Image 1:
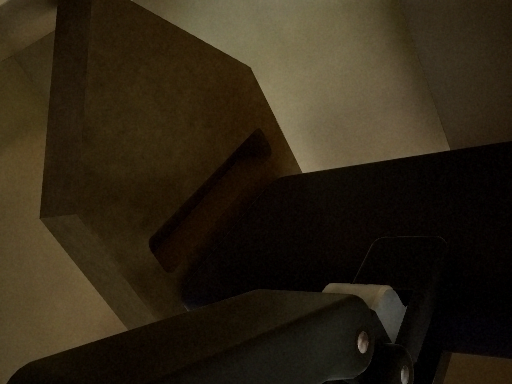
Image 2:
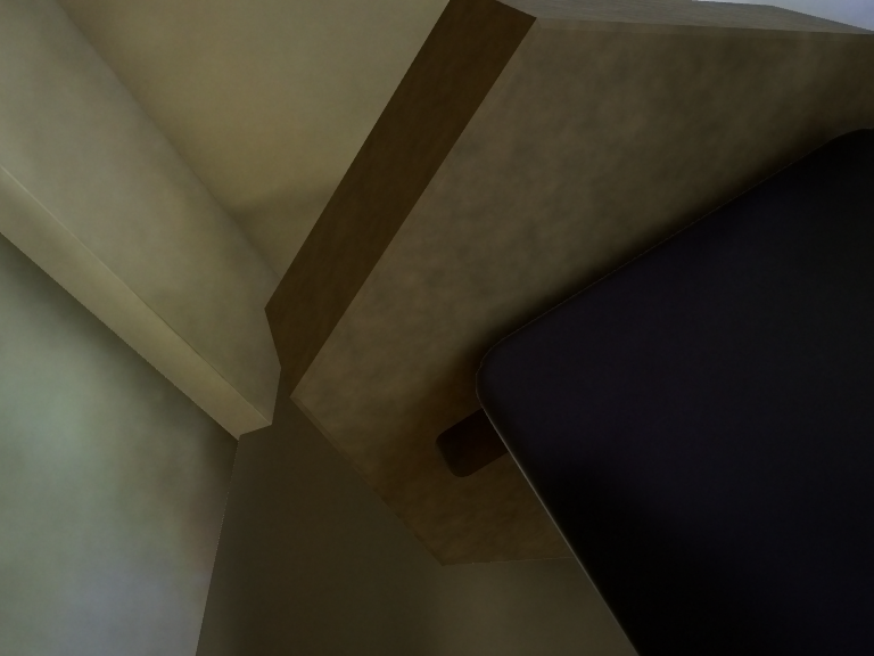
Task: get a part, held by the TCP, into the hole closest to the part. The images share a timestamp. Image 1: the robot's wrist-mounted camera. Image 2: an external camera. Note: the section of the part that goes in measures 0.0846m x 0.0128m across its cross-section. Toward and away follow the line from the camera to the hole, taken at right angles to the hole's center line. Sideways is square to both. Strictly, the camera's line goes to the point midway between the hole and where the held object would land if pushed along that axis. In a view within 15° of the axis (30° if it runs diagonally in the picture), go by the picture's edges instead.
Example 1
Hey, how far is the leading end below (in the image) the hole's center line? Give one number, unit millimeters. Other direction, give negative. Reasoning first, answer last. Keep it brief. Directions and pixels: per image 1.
Leading end at [234, 240], hole at [219, 192]
Gap along the axis ≈ 3.0 mm
Pushed straight in, it lands at [229, 240]
Its miss has a component of 48.5 px down in the image
Scale that way ≈ 2.24 px/mm
Offset = 48.5 / 2.24 = 21.7 mm
Final answer: 21.7

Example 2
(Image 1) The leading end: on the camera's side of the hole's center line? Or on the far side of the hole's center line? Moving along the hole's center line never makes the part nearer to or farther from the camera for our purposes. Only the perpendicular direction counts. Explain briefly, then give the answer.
Image 1: leading end at [234, 240], hole at [219, 192]
Image 2: leading end at [666, 257], hole at [632, 345]
Let g be the gap along the axis, d the offset away from image 1's camera, and s the offset downward in image 1
s ≈ 21.7 mm
In image 1 it looks 3.6 mm out along the axis: 0.7 g + 0.71 d - 0.05 s = 3.6
In image 2 it looks -7.3 mm out along the axis: 0.8 g - 0.49 d - 0.36 s = -7.3
Solving: g = 2.9 mm, d = 3.7 mm
Final answer: Far side

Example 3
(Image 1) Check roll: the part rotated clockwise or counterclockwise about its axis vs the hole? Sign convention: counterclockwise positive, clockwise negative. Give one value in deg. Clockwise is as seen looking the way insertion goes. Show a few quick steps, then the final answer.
Across its leading end, its midline runs from [227, 230] to [239, 249]
Matched to the hole, that would run from [227, 230] to [240, 249]
So it's rolled about 0°
Final answer: 0

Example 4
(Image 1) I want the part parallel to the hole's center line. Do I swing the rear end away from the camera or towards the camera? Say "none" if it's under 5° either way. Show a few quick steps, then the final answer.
If it were straight, the part would be seen about 46° from end-on
It's seen about 45° from end-on
Its rear end leans 46 - 45 = 1° towards the camera, so its leading end points away from the camera
Final answer: none

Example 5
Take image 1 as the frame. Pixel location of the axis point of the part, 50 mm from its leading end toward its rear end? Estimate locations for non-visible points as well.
[328, 235]

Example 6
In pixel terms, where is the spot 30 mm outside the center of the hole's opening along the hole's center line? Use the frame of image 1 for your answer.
[271, 185]

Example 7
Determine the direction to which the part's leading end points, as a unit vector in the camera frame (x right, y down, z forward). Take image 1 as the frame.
[-0.74, 0.10, 0.66]

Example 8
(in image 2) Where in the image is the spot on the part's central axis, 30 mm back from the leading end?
[795, 358]

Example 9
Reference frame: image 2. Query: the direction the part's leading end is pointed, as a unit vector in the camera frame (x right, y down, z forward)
[-0.36, -0.56, 0.74]

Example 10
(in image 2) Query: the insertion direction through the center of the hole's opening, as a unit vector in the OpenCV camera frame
[-0.35, -0.56, 0.75]

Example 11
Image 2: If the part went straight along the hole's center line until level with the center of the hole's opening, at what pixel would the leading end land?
[656, 249]

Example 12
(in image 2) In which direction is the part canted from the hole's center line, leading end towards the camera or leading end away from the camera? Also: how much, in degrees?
Towards, 1°

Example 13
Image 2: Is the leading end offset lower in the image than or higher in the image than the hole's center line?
Higher

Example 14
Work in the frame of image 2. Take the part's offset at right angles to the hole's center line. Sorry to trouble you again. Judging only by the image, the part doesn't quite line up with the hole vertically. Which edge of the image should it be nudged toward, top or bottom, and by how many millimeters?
Bottom, 16.4 mm
